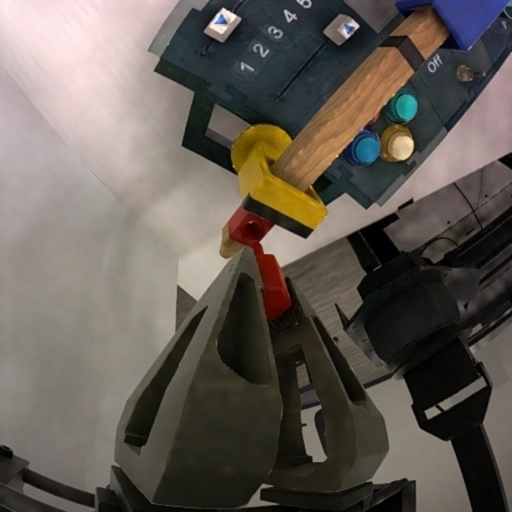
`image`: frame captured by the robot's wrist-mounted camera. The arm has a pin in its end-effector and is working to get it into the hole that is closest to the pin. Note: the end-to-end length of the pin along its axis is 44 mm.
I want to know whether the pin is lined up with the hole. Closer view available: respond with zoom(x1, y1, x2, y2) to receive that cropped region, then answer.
zoom(180, 200, 280, 300)
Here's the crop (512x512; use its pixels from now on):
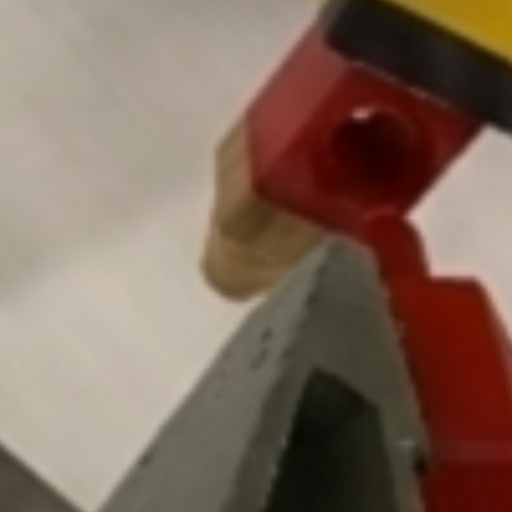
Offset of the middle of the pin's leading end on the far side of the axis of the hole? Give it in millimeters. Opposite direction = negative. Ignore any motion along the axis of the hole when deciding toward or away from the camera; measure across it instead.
2.8
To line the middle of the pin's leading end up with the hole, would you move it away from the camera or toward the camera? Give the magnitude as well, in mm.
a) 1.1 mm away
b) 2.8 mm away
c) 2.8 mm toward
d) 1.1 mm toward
c
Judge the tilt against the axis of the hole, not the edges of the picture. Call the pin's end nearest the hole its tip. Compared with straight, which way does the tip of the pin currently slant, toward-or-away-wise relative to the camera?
Away from the camera
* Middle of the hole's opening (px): (372, 158)
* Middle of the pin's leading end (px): (381, 219)
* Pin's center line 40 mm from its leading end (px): (434, 503)
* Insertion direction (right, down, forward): [-0.12, -0.67, 0.74]
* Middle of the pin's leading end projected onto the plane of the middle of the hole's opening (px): (374, 180)
